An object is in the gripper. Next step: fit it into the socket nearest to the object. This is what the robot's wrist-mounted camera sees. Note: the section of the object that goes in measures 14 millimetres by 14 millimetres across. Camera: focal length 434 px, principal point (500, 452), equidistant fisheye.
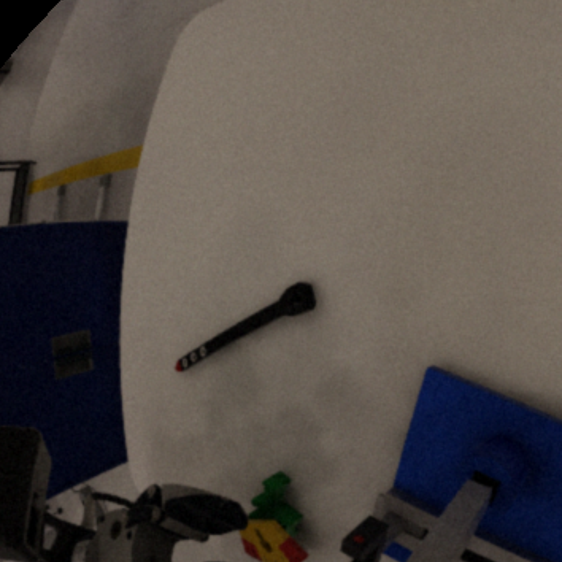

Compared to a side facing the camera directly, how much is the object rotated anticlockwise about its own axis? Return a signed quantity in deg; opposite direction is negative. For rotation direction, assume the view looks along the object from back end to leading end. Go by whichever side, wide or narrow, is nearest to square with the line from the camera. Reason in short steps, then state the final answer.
Across its leading end, its midline runs from (464, 490) to (489, 499)
Square to the camera, that would run from (465, 487) to (488, 502)
So it's rolled about 15° anticlockwise
So: 15
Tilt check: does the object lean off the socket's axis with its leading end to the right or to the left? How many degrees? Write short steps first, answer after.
Leading end at (476, 495)
50 mm back along its center line: (446, 543)
If it were straight, that would be at (441, 543)
The difference has a component of 4.4 px to the right
At about 2.24 px/mm, that's 4.4 / 2.24 = 2.0 mm
Its back end leans asin(2.0 / 50) = 2° that way, so its leading end points to the left
So: left, 2°
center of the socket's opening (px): (483, 488)
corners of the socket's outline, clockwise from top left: (474, 470), (500, 482), (491, 505), (466, 493)
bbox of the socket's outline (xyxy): [466, 470, 500, 505]
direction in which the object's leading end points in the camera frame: [0.21, -0.32, 0.92]
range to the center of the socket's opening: 23.4 cm
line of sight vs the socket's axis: 29°
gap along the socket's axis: 9.7 mm
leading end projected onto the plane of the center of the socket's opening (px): (482, 487)
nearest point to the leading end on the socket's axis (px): (477, 495)
